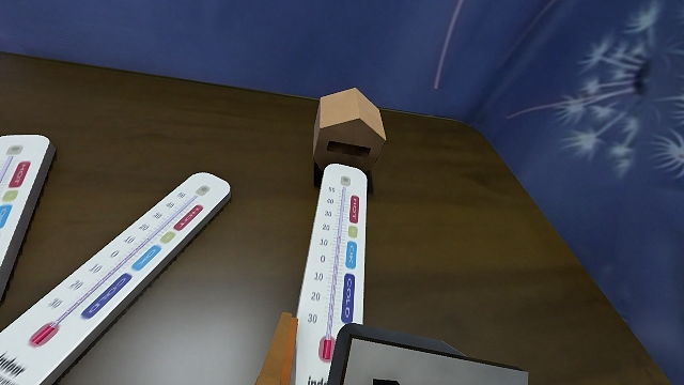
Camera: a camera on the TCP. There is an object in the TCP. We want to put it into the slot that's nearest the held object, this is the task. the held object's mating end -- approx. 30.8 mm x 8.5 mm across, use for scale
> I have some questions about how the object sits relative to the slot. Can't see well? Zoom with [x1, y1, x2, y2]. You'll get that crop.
[220, 90, 440, 310]
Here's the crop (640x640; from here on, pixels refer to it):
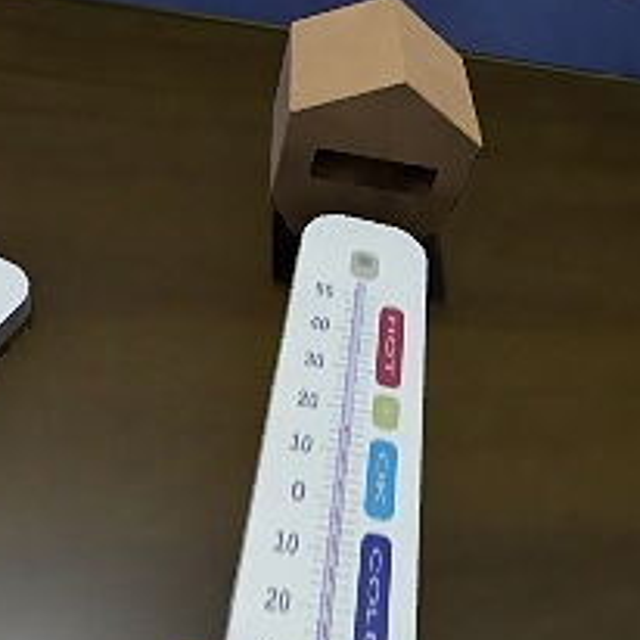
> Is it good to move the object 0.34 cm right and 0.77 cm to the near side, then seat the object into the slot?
Not yet. Tilt the object's back end 7° right and 2° to the far side, pivoting on its leading end. Then make that move, and slide it straight in.
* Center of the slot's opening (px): (373, 173)
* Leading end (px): (364, 231)
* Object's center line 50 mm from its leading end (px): (347, 393)
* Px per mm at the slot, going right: 3.9
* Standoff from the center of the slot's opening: 1.31 cm
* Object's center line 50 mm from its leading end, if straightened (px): (377, 398)
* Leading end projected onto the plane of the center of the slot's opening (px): (362, 197)
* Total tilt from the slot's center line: 7°
